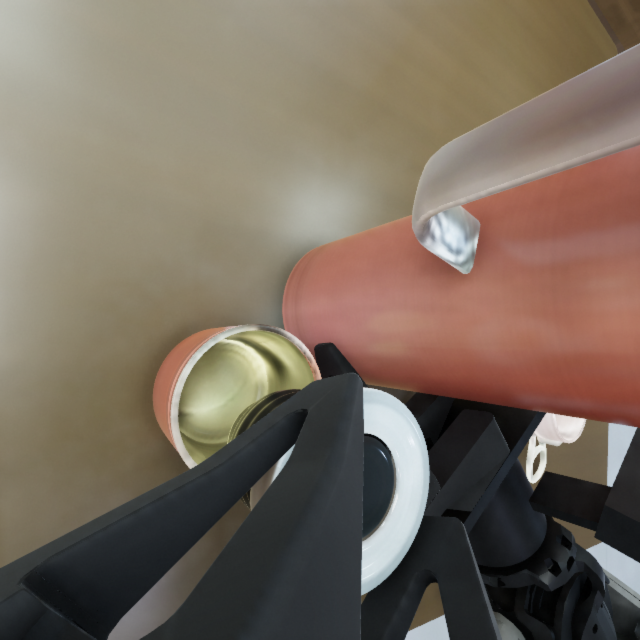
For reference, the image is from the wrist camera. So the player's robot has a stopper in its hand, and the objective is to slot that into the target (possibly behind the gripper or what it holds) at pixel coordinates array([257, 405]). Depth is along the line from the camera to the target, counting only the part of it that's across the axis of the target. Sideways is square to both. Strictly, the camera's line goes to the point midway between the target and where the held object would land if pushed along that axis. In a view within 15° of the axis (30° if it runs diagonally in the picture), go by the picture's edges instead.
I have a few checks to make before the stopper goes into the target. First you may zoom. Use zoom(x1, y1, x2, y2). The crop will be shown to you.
zoom(120, 240, 500, 620)
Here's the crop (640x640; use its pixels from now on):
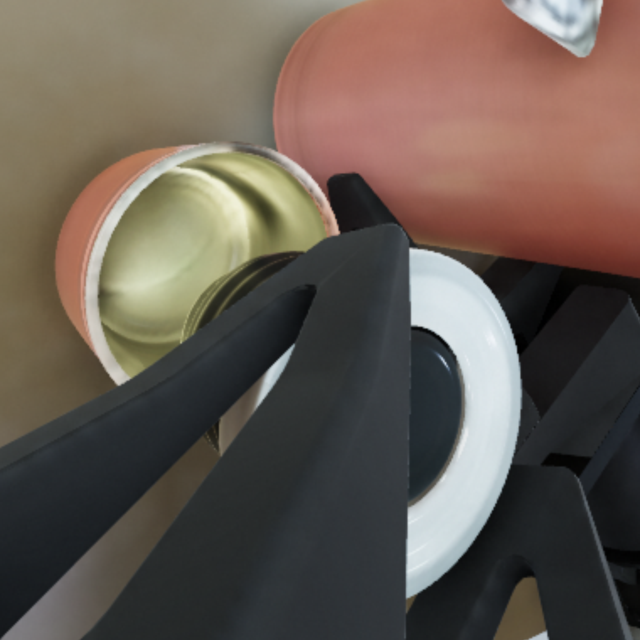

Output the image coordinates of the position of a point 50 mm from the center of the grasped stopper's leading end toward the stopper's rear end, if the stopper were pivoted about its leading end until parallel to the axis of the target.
(385, 413)

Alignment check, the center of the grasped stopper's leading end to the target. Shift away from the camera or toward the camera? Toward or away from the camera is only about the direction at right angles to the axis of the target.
Toward

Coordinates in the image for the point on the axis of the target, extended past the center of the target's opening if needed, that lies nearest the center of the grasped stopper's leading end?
(239, 281)

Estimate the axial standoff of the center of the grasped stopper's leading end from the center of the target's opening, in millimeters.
4.7 mm

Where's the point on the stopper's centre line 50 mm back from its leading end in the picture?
(383, 408)

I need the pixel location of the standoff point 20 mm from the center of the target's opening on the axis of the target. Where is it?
(270, 294)

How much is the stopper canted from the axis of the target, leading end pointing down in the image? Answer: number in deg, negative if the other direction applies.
+1

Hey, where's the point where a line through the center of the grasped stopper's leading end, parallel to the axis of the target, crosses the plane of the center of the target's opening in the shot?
(239, 331)

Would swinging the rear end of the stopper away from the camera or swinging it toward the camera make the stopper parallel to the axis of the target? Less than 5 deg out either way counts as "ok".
ok

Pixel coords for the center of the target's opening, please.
(230, 277)

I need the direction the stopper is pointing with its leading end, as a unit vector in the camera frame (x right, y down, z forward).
[-0.55, 0.05, 0.83]
